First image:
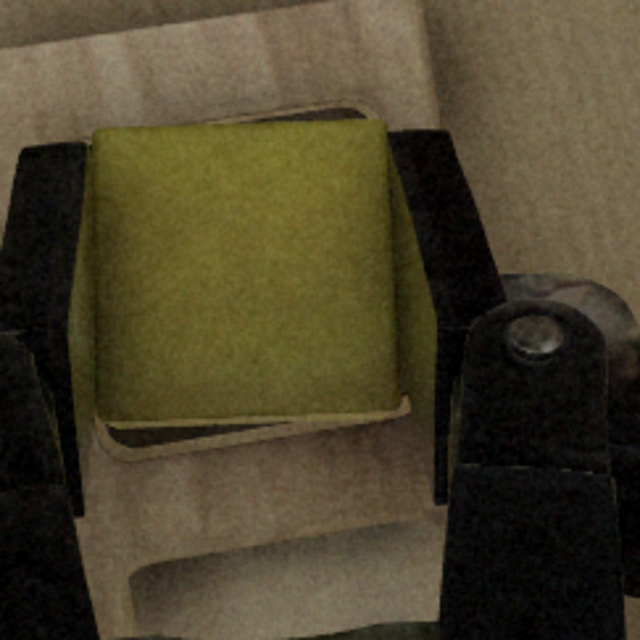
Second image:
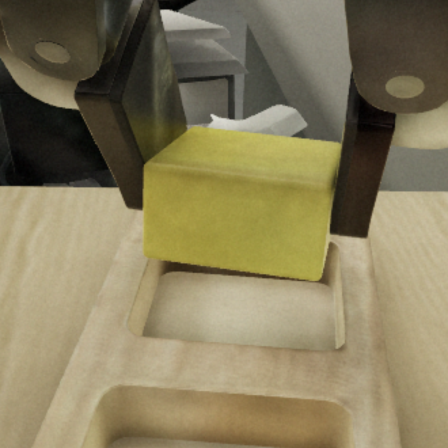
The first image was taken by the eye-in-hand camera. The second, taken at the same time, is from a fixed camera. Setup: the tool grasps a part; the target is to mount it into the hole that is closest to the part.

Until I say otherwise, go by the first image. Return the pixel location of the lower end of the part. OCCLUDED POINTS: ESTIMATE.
[244, 286]
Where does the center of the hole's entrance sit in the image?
[239, 279]
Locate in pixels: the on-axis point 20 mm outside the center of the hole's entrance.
[241, 286]
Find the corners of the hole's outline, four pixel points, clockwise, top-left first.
[48, 144], [379, 94], [429, 414], [96, 468]
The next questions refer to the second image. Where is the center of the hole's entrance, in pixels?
[242, 281]
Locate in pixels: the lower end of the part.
[246, 239]
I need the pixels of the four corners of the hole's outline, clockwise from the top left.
[160, 225], [339, 239], [346, 352], [119, 334]
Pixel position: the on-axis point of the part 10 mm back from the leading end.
[249, 189]
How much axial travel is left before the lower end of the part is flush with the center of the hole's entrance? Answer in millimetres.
10 mm
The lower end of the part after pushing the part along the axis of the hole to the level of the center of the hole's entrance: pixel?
[244, 283]
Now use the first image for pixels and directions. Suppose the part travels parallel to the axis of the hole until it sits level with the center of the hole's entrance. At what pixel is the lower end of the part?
[243, 283]
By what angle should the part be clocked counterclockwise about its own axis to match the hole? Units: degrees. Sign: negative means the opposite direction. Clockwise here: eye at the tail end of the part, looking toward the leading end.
7
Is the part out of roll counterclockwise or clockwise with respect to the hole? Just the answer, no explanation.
Clockwise
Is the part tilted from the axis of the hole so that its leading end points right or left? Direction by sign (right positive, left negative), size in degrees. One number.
1
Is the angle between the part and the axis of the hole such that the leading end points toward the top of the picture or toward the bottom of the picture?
Down
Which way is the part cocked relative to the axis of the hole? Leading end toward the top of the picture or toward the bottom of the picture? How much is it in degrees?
Down, 9°
